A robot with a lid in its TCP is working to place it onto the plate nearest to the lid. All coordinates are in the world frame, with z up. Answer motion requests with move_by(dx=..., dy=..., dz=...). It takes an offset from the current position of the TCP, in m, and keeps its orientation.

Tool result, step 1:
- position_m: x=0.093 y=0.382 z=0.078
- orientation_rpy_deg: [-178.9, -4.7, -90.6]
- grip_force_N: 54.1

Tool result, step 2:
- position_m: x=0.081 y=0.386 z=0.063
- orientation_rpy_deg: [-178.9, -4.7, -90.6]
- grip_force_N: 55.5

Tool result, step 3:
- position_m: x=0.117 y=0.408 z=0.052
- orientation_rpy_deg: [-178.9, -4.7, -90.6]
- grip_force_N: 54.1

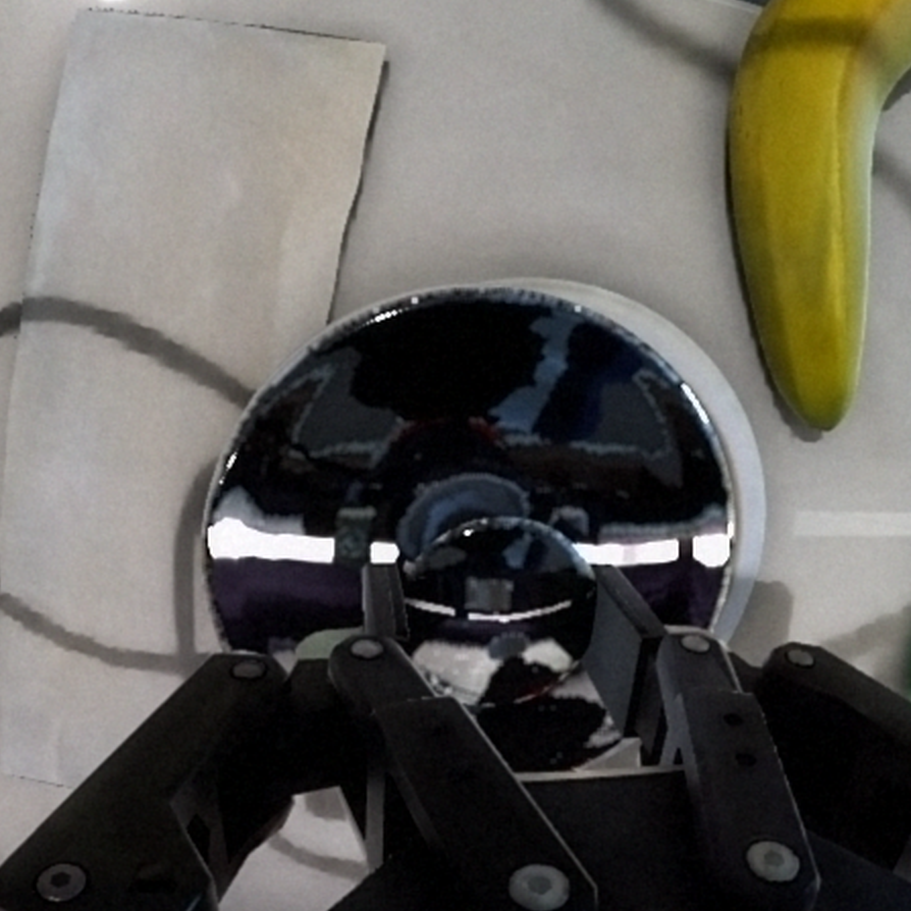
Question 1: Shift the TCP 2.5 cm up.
move_by(dx=0.000, dy=0.000, dz=0.025)
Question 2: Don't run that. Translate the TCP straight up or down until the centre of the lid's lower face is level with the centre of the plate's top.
move_by(dx=0.000, dy=0.000, dz=-0.006)
